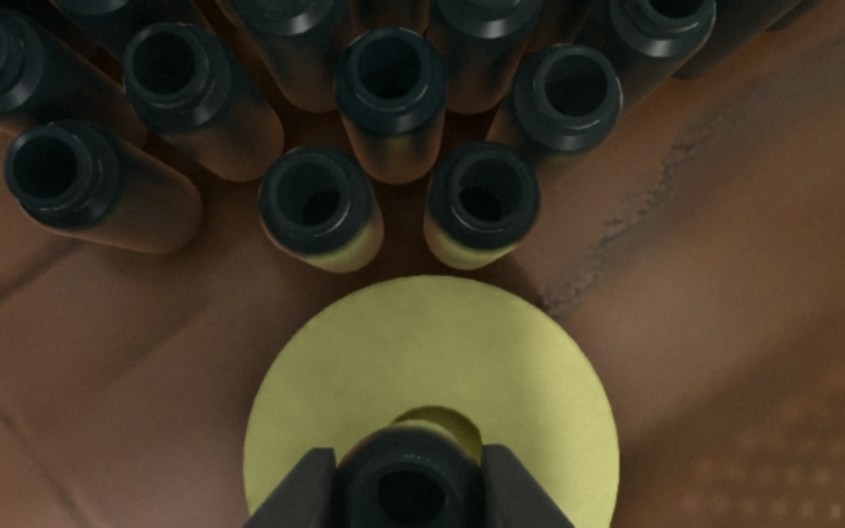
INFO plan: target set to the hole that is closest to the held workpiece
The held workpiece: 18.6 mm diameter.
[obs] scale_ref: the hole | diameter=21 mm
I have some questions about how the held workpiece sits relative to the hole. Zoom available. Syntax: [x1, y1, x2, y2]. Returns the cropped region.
[240, 248, 520, 528]
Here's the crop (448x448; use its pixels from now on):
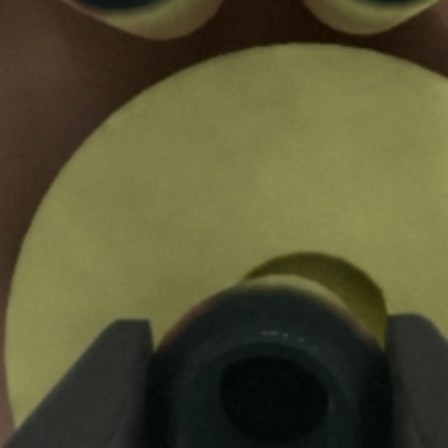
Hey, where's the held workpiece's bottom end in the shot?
(280, 364)
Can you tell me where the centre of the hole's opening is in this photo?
(306, 345)
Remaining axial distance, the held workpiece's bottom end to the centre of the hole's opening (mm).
Hard to tell from nearly end-on: probably 8 to 27 mm. A look from the side would help.
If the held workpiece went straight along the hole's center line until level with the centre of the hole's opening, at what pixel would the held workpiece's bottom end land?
(280, 346)
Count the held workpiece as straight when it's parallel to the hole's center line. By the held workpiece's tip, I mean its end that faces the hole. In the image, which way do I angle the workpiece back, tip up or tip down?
Tip up
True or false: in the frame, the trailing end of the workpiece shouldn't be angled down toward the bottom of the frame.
False
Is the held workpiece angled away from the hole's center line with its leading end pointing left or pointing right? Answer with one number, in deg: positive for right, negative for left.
1
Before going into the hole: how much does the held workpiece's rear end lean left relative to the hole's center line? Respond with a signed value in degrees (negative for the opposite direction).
1
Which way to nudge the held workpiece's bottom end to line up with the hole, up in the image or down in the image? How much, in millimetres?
0.1 mm up
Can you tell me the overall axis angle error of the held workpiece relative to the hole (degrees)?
6
